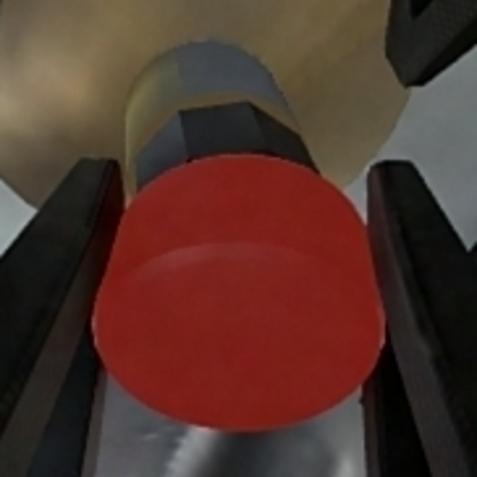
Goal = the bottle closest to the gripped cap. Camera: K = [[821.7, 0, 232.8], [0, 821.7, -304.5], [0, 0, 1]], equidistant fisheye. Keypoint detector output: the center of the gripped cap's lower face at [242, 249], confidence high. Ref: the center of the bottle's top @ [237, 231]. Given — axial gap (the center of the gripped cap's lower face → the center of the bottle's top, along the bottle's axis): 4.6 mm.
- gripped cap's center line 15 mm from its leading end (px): [239, 322]
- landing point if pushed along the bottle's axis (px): [236, 231]
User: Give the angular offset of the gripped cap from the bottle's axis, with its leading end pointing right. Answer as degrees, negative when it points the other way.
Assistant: 11
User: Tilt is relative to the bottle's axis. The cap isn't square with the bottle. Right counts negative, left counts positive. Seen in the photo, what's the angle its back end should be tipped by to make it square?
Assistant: -11°
